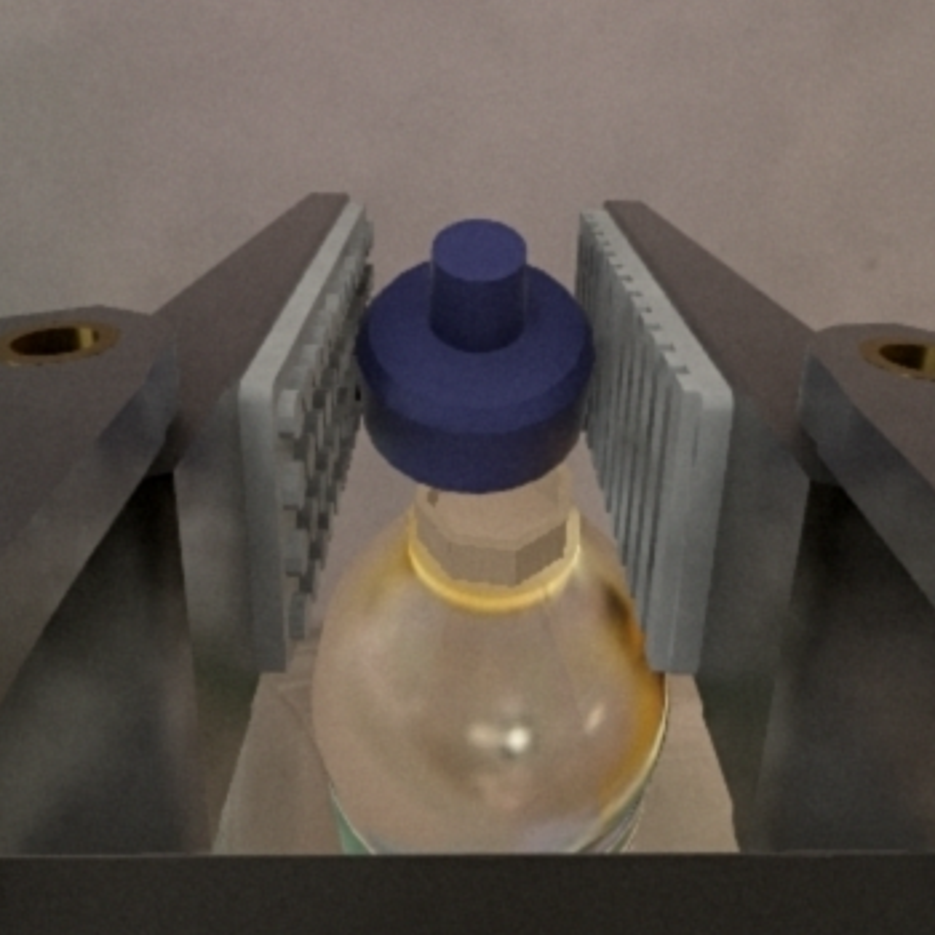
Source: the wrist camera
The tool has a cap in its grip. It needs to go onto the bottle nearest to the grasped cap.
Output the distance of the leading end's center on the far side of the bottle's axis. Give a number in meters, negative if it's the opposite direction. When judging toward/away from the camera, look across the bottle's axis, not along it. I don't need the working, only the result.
-0.001
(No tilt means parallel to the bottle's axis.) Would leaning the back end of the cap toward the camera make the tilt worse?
Yes
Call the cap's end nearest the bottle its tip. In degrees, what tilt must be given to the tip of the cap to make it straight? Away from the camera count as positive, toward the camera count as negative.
-7°
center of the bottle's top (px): (495, 486)
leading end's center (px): (474, 399)
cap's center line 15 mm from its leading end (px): (477, 302)
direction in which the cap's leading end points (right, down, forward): [-0.04, 0.70, 0.71]
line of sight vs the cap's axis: 40 degrees
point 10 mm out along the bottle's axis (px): (496, 427)
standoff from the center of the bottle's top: 0.015 m
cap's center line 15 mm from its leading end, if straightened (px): (474, 290)
